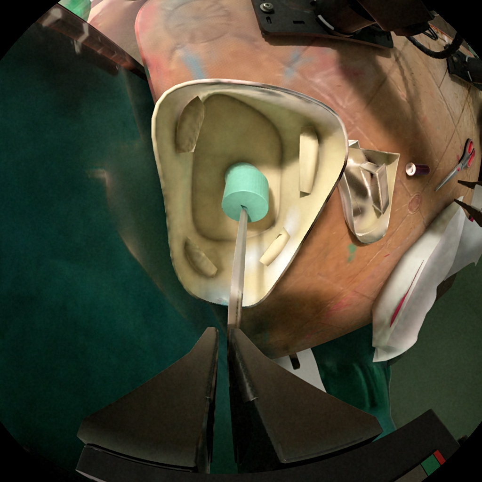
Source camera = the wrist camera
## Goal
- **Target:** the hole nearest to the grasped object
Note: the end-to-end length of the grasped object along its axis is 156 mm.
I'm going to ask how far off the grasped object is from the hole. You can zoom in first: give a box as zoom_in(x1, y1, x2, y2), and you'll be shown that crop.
zoom_in(190, 190, 290, 290)
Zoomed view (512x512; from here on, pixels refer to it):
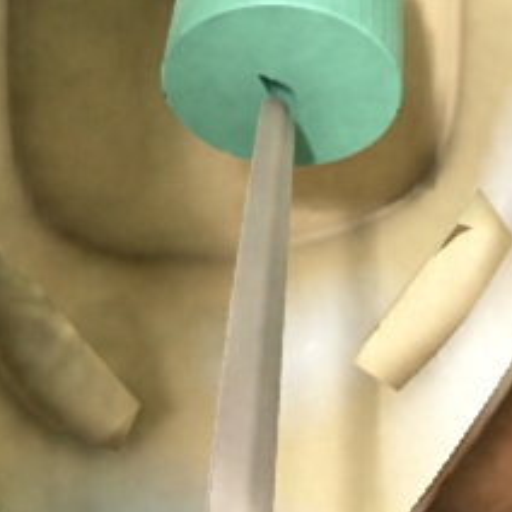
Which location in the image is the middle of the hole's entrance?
(280, 91)
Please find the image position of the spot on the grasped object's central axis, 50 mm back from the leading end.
(266, 268)
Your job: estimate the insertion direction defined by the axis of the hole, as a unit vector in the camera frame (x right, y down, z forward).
[0.09, -0.83, 0.55]
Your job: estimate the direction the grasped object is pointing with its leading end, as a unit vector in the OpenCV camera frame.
[0.06, -0.62, 0.78]
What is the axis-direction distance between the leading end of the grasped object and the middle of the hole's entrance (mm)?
1.2 mm
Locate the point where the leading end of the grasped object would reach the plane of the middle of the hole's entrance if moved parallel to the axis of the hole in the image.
(280, 98)
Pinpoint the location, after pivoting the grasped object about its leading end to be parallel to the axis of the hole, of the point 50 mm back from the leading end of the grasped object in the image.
(255, 333)
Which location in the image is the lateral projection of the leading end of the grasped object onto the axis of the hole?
(280, 96)
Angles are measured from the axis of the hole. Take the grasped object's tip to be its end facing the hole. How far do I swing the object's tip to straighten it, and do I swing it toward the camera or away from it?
18°, toward the camera
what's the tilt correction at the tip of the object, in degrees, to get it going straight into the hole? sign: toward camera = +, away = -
+18°
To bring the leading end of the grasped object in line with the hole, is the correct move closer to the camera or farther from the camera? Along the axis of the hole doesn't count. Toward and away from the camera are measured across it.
Closer
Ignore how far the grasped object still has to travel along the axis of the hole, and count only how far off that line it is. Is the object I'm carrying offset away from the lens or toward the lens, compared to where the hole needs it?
It's offset away from the lens.
